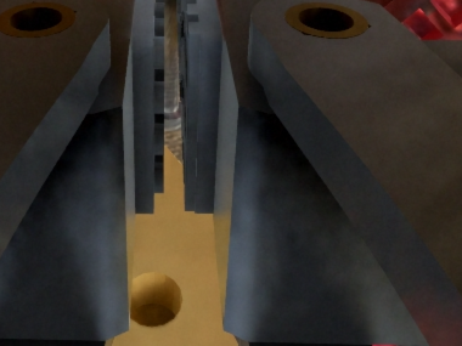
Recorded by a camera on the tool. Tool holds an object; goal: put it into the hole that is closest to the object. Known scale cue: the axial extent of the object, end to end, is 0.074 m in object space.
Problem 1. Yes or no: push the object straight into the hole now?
No. Tilt the object's back end 7.3° toward the camera, pivoting on its leading end. Move the object 2 mm left and 13 mm toward the camera. Then push it straight in.

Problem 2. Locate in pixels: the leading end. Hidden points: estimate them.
[169, 124]

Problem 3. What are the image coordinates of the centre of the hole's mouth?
[153, 298]

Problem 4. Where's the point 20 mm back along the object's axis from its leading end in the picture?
[170, 36]

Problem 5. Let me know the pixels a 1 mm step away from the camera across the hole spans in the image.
4.4

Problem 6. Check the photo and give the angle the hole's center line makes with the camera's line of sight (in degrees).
32.9°

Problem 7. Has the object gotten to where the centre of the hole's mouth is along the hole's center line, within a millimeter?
no

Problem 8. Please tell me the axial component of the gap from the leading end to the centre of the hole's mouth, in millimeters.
38 mm

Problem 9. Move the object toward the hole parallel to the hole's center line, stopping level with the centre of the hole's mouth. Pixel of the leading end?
[164, 247]

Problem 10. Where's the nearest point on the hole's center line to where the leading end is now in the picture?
[156, 172]
